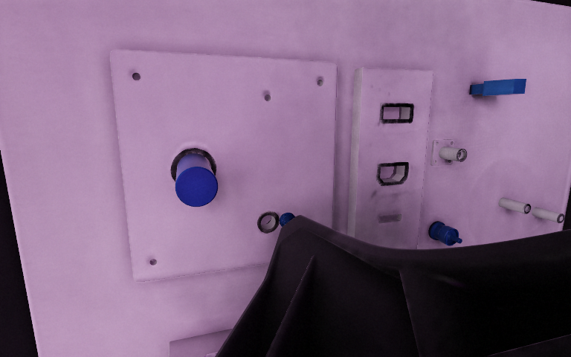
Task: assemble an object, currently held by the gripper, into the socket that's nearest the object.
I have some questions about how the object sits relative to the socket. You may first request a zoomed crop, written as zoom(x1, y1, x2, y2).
zoom(210, 170, 310, 270)
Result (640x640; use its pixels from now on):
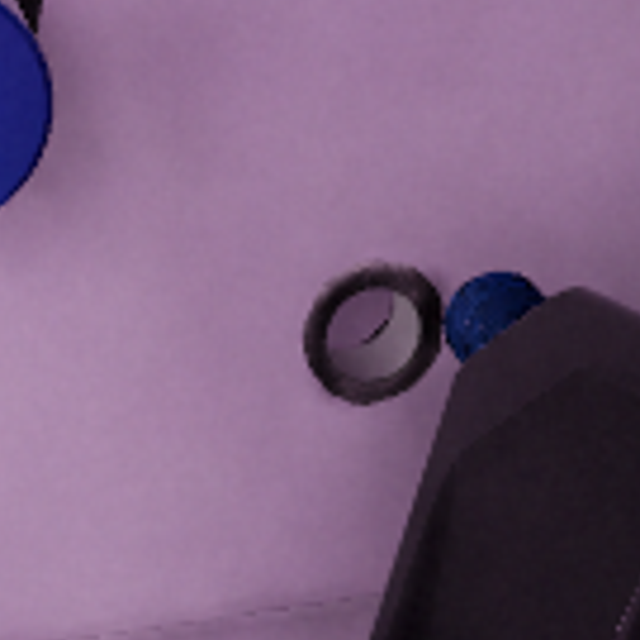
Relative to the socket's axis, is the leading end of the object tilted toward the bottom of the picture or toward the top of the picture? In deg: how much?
Can't tell exactly from this view: somewhere between 28 degrees up and 2 degrees down. A closer look or another angle would help.
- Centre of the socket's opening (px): [374, 336]
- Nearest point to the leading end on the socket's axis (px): [452, 435]
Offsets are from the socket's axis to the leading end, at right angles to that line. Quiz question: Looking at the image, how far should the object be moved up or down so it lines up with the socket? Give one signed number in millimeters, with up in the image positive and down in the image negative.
-9 mm
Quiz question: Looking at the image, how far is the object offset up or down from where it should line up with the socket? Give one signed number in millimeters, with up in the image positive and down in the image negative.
+9 mm
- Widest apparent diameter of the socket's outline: 100 px
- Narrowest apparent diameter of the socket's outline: 90 px
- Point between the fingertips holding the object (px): [599, 375]
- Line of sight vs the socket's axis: 24 degrees
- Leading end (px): [492, 317]
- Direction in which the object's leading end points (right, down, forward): [-0.29, -0.23, 0.93]
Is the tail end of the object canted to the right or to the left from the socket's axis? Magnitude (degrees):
Hard to tell from this view: somewhere between 21 degrees left and 9 degrees right. A closer look or another angle would help.
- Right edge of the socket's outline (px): [422, 331]
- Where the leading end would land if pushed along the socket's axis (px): [409, 232]
